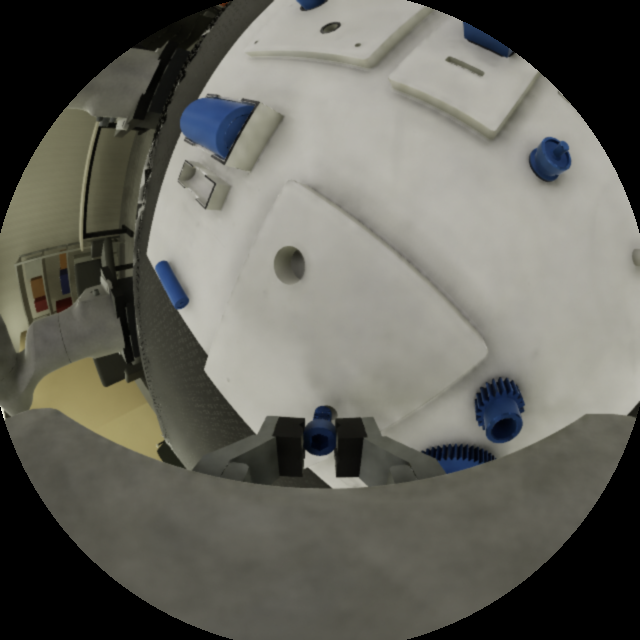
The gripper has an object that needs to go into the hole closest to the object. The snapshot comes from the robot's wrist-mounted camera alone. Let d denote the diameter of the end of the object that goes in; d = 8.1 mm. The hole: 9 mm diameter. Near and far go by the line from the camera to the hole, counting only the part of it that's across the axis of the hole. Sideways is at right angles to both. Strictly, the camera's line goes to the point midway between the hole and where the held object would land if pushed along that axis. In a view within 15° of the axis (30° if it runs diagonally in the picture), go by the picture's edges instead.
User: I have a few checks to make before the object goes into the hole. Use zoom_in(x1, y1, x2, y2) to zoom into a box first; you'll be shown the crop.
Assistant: zoom_in(250, 350, 360, 460)
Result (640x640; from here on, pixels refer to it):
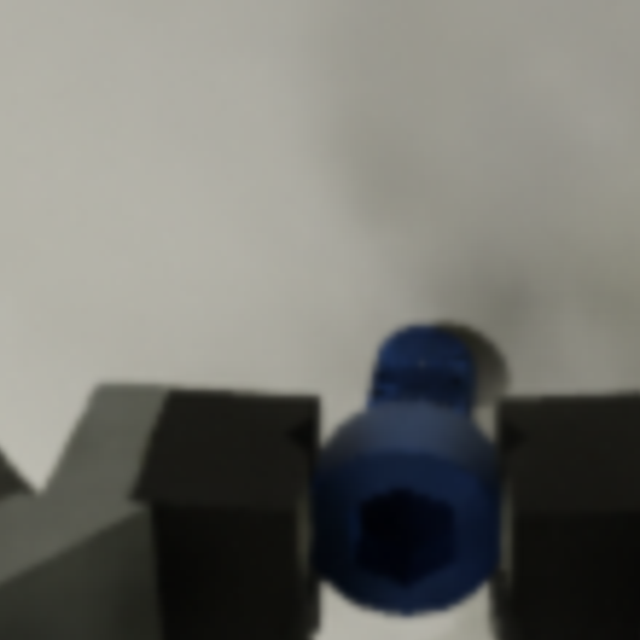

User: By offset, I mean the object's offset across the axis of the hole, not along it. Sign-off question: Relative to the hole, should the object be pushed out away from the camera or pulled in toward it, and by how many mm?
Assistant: Out away from the camera, 3.1 mm

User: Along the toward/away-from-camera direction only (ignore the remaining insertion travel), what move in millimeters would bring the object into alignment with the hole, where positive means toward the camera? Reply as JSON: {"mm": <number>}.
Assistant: {"mm": -3.1}

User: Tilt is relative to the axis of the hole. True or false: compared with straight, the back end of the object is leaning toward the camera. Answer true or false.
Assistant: true

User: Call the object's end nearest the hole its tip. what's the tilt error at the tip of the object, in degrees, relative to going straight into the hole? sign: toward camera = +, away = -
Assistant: -28°

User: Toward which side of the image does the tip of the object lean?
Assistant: Left

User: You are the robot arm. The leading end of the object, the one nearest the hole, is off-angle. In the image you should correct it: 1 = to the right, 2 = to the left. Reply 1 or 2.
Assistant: 1

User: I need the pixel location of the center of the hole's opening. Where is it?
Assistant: (460, 366)

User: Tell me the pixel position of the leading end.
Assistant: (425, 367)

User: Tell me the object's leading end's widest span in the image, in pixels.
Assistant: 100 px

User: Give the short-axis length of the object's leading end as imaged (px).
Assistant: 89 px

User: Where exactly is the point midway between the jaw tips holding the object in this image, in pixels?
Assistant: (407, 473)

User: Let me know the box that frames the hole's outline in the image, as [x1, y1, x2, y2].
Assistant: [414, 324, 508, 408]

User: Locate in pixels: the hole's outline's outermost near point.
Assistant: (484, 338)

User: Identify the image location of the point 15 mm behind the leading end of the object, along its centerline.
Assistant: (414, 447)

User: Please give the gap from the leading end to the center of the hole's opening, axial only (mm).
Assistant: 5.4 mm

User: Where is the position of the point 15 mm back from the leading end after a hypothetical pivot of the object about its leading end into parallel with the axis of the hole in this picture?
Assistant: (327, 479)

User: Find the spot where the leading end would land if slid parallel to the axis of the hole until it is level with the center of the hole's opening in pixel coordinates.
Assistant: (456, 331)
